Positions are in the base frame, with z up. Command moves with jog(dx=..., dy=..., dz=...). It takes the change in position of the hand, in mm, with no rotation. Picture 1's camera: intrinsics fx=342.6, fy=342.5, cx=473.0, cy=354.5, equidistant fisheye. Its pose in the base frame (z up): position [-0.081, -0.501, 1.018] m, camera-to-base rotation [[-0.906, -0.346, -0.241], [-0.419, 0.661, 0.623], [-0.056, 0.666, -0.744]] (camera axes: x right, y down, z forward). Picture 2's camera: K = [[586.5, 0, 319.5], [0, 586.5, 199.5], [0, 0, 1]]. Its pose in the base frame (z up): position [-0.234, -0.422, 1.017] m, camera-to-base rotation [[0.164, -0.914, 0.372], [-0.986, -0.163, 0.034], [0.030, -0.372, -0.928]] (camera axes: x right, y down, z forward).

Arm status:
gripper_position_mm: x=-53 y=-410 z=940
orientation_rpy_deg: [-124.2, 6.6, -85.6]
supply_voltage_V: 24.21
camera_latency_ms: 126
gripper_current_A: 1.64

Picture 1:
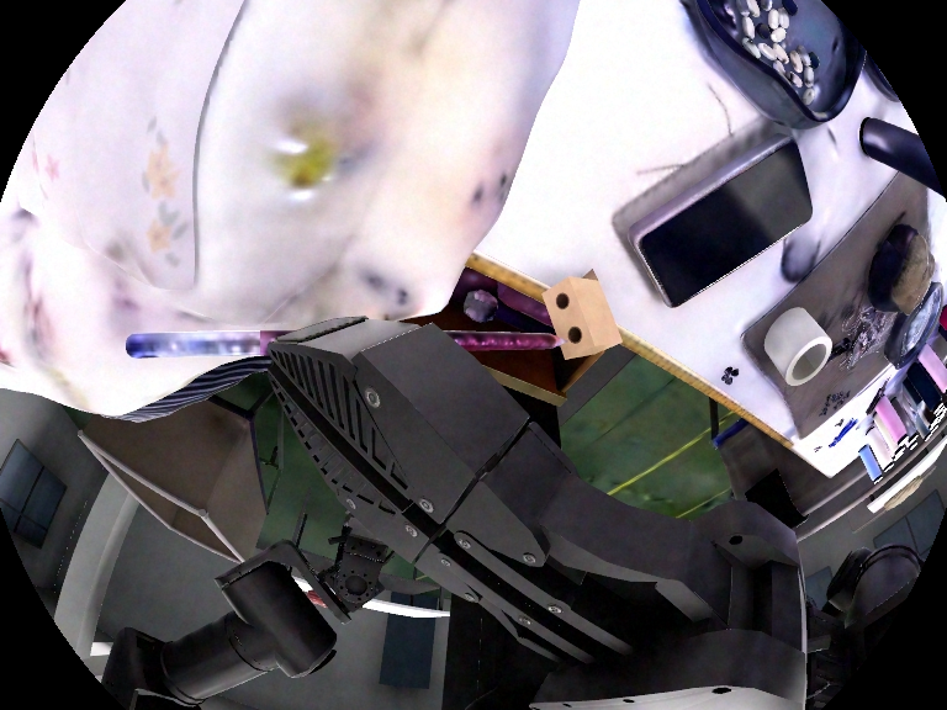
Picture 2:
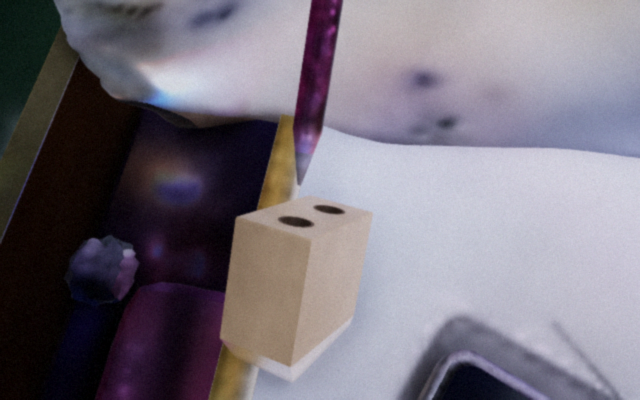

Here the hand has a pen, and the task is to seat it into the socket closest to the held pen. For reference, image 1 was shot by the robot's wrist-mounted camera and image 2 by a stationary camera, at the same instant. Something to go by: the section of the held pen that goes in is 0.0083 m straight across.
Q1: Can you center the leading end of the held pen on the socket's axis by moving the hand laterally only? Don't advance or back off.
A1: jog(dx=2, dy=0, dz=-3)
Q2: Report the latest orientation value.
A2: [-124.2, 6.6, -85.6]
